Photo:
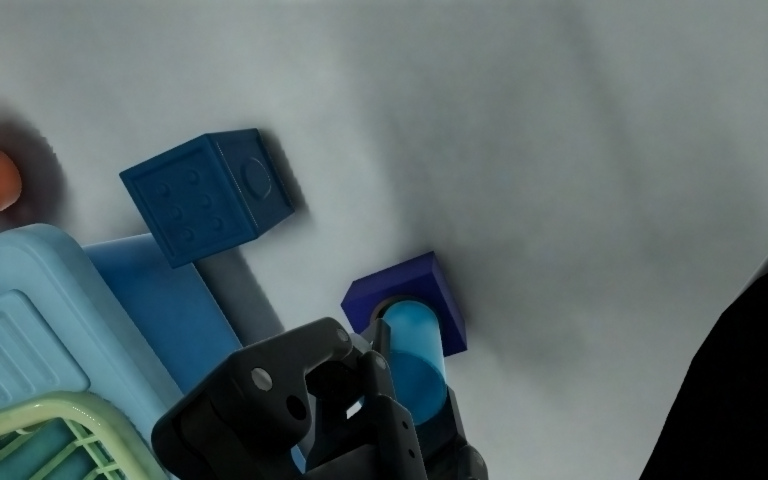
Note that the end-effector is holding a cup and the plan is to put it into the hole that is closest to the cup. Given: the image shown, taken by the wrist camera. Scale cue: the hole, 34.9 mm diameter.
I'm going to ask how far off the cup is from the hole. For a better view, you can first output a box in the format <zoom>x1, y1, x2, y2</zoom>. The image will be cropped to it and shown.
<zoom>310, 270, 480, 440</zoom>
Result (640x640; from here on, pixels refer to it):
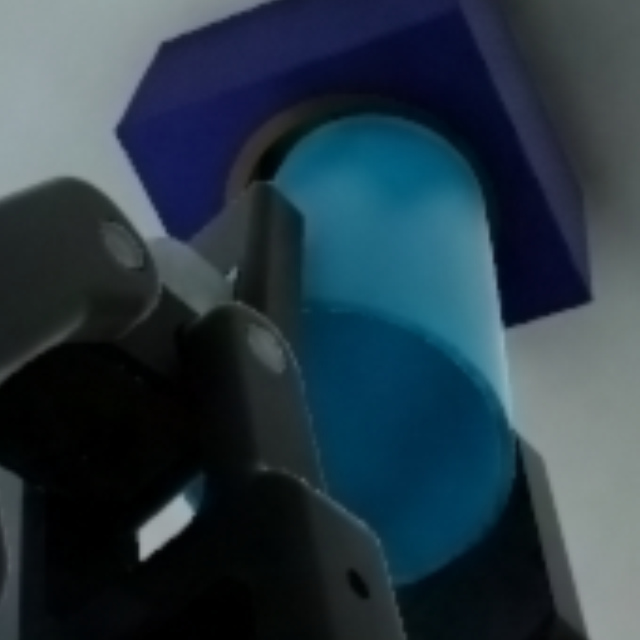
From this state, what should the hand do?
Move the cup 2.3 mm left and 3.3 mm away from the camera. Then slide it straight in.
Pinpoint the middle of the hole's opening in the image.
(360, 219)
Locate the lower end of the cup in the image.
(378, 205)
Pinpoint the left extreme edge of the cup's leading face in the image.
(274, 185)
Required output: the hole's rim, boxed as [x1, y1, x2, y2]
[243, 112, 478, 321]
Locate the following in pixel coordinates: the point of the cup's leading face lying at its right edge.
(483, 225)
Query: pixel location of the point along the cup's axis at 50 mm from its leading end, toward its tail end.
(339, 432)
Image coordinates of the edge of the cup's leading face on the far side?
(363, 293)
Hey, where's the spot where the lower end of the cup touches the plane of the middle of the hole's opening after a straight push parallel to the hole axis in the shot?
(378, 202)
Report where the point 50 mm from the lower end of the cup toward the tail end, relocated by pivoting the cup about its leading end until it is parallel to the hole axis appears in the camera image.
(344, 421)
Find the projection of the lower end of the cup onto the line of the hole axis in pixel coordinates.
(359, 221)
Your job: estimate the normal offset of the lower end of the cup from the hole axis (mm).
4.0 mm
